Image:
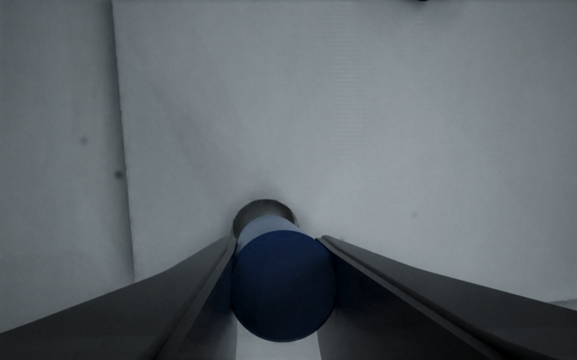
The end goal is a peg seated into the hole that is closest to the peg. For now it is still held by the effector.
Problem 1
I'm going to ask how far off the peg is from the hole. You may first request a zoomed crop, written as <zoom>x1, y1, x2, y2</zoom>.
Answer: <zoom>200, 90, 430, 320</zoom>
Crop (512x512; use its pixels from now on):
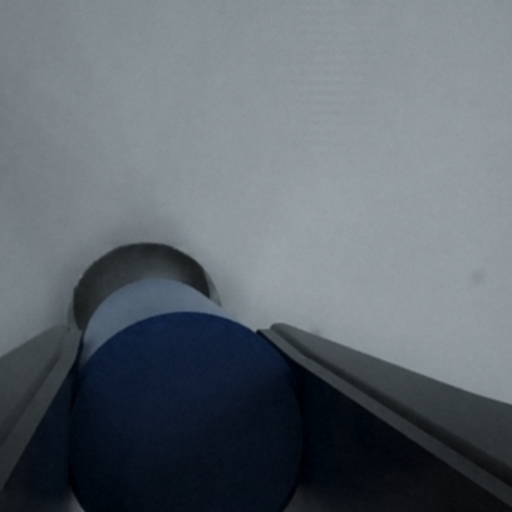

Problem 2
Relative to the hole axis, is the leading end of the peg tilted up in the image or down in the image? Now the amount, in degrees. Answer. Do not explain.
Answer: 3° down

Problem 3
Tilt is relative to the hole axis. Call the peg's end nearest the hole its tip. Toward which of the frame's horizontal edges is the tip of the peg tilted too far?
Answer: Toward the bottom edge

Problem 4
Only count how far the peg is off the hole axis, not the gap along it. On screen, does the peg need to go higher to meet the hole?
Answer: Yes

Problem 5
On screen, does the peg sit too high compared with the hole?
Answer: No

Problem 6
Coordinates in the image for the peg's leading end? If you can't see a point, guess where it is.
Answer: (156, 352)

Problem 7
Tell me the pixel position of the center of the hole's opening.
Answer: (145, 319)

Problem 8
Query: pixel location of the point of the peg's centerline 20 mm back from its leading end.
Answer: (165, 376)

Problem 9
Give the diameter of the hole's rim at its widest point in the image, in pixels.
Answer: 154

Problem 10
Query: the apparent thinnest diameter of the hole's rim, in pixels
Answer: 149

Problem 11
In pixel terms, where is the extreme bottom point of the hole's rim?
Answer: (145, 395)

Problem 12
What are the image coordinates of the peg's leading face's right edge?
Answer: (230, 351)

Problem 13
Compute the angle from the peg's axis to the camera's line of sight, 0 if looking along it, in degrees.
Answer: 7

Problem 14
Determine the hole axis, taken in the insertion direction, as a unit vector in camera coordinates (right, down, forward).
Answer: [-0.08, -0.03, 1.00]

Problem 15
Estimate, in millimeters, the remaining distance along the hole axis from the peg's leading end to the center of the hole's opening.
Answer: Unclear from nearly end-on: about 0 to 12 mm. A side view would help.

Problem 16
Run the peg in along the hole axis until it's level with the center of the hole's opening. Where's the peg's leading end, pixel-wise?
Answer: (155, 347)

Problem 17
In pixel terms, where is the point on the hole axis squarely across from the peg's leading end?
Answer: (146, 322)
